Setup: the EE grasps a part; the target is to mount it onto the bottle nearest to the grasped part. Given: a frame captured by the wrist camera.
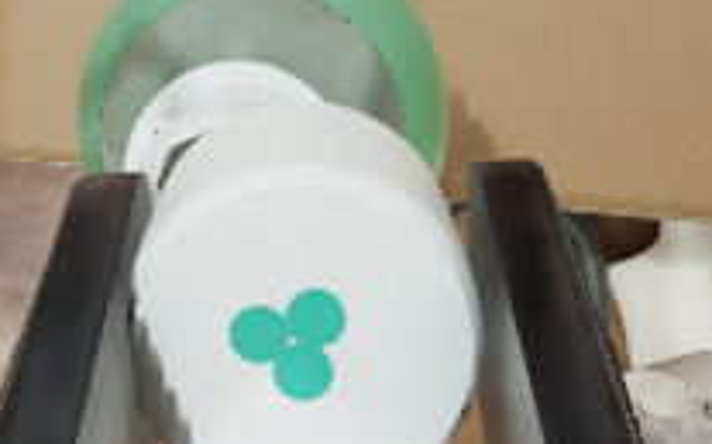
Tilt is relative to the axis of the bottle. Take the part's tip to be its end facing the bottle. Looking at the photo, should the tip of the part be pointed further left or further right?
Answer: It should be pointed further right.
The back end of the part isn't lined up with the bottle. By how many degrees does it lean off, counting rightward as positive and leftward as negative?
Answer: +2°
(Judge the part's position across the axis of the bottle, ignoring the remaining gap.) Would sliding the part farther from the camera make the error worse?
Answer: No
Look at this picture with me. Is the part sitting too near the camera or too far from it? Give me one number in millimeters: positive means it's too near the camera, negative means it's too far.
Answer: +5 mm
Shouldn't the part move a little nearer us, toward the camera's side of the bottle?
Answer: No
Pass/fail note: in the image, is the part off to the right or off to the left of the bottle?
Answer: Off to the right
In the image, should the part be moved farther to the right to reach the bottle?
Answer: No
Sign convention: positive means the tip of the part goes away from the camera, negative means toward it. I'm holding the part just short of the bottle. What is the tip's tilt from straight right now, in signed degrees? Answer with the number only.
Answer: -5
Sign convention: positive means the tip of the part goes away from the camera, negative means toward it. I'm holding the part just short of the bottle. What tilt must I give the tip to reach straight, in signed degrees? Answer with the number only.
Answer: 5
